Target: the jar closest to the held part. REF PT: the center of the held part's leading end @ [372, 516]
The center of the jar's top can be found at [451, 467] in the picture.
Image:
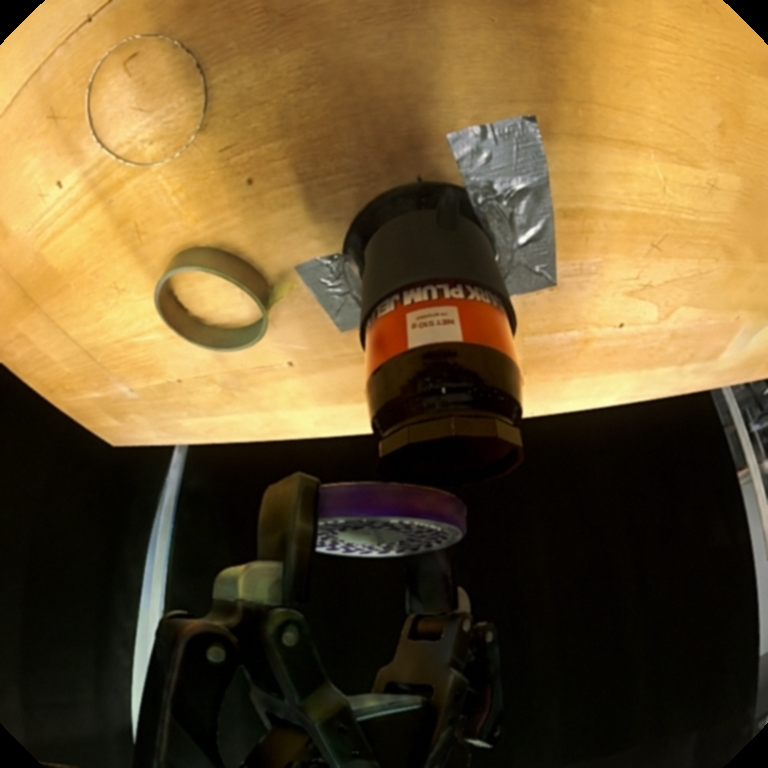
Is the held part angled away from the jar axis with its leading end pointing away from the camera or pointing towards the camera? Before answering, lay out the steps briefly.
Leading end at [372, 516]
10 mm back along its center line: [371, 543]
If it were straight, that would be at [371, 543]
The difference has a component of 0.4 px towards the camera
At about 0.51 px/mm, that's 0.4 / 0.51 = 0.8 mm
Its tail end leans asin(0.8 / 10) = 5° that way, so its leading end points away from the camera
So: Away
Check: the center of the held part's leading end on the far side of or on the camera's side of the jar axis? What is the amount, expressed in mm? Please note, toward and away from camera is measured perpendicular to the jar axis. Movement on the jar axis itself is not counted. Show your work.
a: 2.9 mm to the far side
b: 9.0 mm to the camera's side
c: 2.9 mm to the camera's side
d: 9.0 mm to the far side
Leading end at [372, 516], jar at [451, 467]
Gap along the axis ≈ 21.1 mm
Pushed straight on, it lands at [373, 462]
Its miss has a component of 8.0 px towards the camera
Scale that way ≈ 0.89 px/mm
Offset = 8.0 / 0.89 = 9.0 mm
So: b
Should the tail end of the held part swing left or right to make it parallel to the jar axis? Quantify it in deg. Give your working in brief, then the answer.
Leading end at [372, 516]
10 mm back along its center line: [371, 543]
If it were straight, that would be at [371, 543]
The difference has a component of 0.6 px right
At about 2.86 px/mm, that's 0.6 / 2.86 = 0.2 mm
Its tail end leans asin(0.2 / 10) = 1° that way, so its leading end points left
So: Left, 1 degree
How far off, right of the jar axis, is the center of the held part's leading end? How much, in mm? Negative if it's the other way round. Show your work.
Leading end at [372, 516], jar at [451, 467]
Gap along the axis ≈ 21.1 mm
Pushed straight on, it lands at [373, 462]
Its miss has a component of 78.1 px left
Scale that way ≈ 2.58 px/mm
Offset = 78.1 / 2.58 = 30.3 mm
So: -30.3
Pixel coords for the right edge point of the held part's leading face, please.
[465, 511]
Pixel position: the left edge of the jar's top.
[376, 470]
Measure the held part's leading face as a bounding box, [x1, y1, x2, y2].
[278, 481, 465, 537]
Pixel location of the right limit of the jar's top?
[522, 462]
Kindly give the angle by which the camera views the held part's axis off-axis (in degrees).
74 degrees
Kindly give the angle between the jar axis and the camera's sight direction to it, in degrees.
70 degrees
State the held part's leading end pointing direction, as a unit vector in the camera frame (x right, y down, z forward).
[-0.01, -0.79, 0.62]
